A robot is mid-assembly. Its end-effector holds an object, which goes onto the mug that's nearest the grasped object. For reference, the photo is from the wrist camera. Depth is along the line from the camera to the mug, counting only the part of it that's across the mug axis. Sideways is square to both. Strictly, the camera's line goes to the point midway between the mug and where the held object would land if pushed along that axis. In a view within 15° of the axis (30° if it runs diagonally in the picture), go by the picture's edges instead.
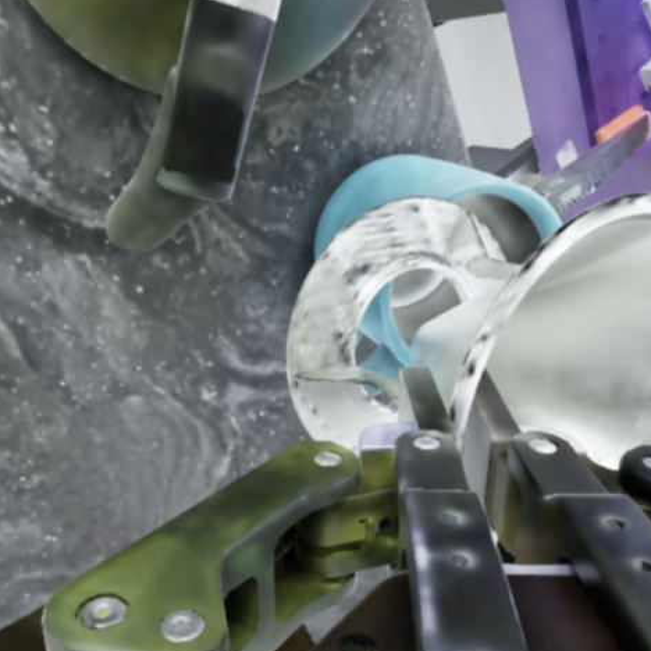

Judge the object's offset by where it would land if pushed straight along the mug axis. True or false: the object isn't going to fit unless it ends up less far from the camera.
False
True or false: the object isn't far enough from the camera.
True
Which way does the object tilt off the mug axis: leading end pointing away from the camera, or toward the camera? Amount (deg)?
toward, 9°
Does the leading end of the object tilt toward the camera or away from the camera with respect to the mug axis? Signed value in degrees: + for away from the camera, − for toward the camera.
-9
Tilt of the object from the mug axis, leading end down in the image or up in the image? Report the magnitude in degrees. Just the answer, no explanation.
down, 10°
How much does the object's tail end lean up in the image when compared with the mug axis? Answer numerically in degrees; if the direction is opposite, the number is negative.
10
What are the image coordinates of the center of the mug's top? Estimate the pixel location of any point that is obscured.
[480, 288]
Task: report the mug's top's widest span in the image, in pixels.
217 px
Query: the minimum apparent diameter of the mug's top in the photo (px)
178 px
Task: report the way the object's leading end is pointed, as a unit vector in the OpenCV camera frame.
[-0.50, -0.23, 0.84]
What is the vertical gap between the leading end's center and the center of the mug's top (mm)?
16 mm
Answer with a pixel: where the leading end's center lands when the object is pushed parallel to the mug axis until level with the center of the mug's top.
[390, 322]
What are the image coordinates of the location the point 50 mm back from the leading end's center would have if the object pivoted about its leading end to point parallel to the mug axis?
[485, 397]
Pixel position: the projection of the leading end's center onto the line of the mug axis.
[504, 300]
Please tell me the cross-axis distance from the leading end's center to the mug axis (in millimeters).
38 mm
